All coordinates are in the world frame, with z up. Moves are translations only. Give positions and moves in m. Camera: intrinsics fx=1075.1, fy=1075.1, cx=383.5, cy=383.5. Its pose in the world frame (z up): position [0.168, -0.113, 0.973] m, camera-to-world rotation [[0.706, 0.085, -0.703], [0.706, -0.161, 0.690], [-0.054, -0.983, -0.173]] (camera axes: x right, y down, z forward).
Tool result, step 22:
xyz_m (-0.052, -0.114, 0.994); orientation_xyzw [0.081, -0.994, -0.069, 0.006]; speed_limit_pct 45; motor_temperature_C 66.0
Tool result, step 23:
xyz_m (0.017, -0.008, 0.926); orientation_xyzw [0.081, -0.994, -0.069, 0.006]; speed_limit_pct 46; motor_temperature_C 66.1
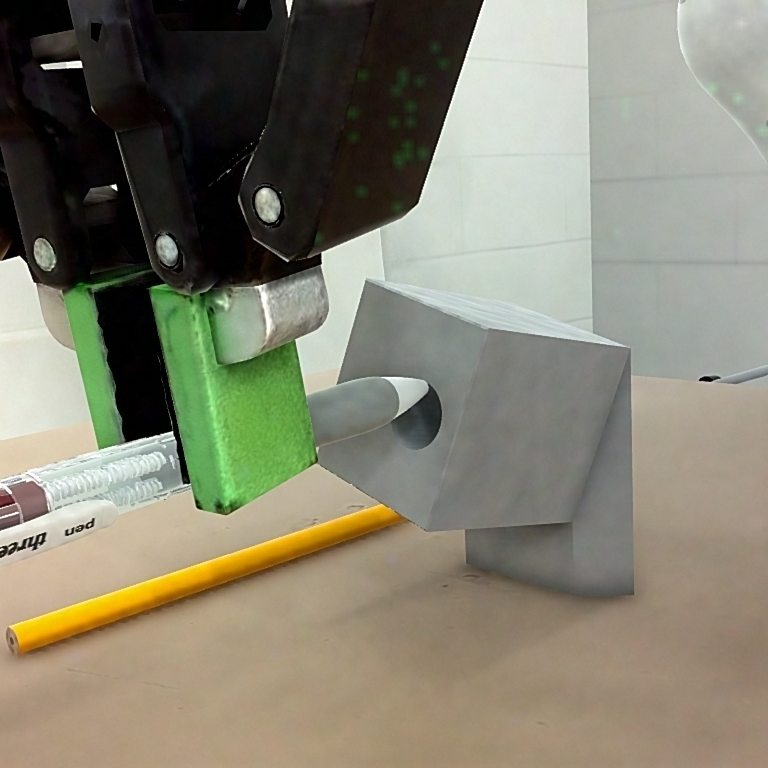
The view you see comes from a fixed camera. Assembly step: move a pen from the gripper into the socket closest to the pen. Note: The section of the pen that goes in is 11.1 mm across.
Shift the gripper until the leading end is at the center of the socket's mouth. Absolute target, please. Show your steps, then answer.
Now at (0.017, -0.008, 0.926)
Move by (-0.004, 0.001, -0.007)
x: 0.017 - 0.004 = 0.013
y: -0.008 + 0.001 = -0.007
z: 0.926 - 0.007 = 0.919
Final answer: (0.013, -0.007, 0.919)
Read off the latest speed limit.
46%
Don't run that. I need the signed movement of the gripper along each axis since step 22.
(0.069, 0.106, -0.068)
